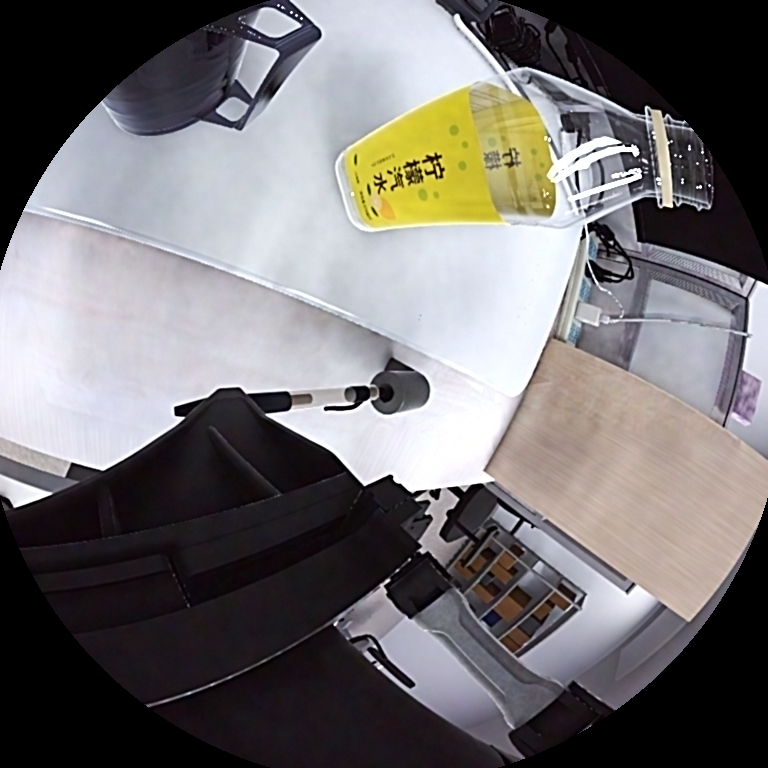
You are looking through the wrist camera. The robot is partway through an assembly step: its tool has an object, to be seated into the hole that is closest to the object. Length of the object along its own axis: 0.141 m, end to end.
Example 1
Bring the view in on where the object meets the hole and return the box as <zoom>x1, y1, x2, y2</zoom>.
<zoom>340, 350, 440, 450</zoom>
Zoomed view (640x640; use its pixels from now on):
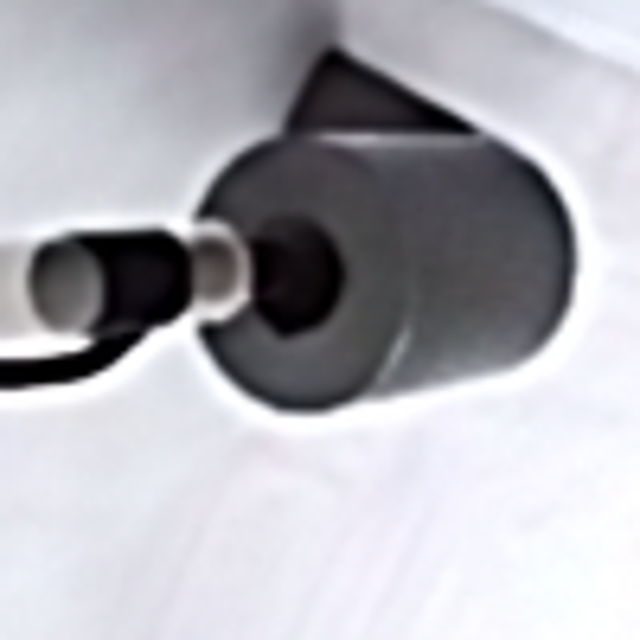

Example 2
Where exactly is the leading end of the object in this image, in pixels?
(269, 265)

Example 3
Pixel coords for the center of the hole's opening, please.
(291, 276)

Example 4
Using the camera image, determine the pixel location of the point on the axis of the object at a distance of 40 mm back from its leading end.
(21, 289)

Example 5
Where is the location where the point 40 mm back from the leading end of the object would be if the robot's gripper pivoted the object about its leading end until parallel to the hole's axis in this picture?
(26, 287)

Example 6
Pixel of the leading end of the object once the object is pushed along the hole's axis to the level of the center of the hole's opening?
(308, 261)

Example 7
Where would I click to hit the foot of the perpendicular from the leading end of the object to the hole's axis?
(253, 280)

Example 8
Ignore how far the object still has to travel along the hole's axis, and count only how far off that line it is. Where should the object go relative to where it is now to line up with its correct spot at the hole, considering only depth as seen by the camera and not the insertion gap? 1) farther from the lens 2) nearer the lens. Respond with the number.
1

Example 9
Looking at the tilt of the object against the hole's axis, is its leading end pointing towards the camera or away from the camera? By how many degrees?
Towards, 1 degree
